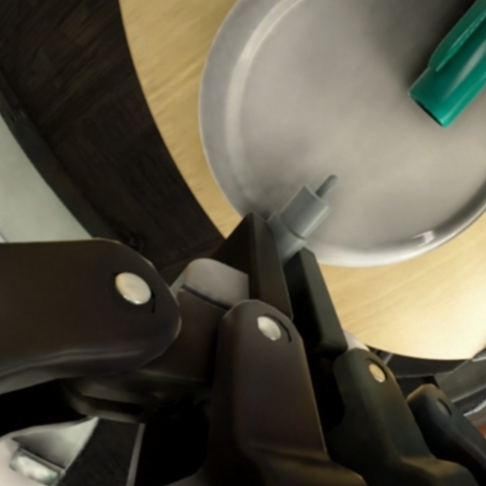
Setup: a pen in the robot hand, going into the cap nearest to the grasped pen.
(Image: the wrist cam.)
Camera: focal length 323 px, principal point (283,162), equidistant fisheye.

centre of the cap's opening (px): (426,110)
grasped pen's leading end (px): (336,175)
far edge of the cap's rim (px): (424,111)
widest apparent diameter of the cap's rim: 47 px
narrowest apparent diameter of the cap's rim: 4 px
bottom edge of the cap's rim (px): (442,126)
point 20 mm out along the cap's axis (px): (368,171)
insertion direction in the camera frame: [0.63, -0.71, -0.33]
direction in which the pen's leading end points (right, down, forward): [0.63, -0.76, -0.15]
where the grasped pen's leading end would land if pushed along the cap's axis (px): (411,96)
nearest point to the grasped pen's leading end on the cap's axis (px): (350,189)
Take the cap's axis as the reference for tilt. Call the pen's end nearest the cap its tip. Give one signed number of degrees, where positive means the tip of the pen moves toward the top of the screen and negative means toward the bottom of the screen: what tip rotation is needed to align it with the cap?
-4
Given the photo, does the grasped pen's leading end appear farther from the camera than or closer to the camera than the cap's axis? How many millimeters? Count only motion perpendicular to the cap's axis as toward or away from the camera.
Hard to tell from this view: probably between 4.0 mm closer and 8.0 mm farther. I'd look again from closer, or from another side.
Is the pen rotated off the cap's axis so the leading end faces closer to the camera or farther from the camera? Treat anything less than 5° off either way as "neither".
farther
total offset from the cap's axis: 4.8 mm
